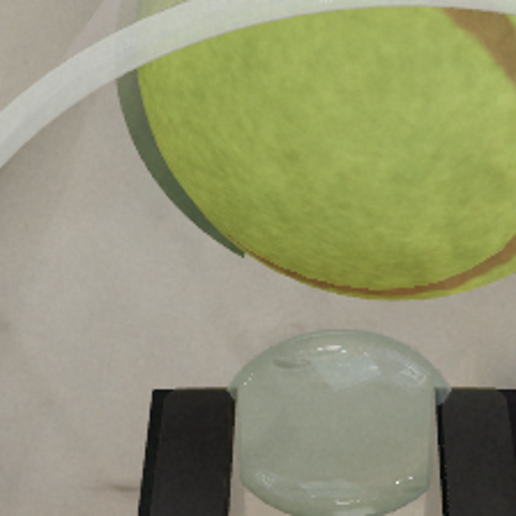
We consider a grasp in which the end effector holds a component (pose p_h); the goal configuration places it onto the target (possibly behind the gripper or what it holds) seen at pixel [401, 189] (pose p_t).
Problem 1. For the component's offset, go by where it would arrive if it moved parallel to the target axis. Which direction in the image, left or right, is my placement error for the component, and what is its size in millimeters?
Left, 6.3 mm

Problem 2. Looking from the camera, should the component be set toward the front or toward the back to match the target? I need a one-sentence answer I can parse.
It should be set toward the back.
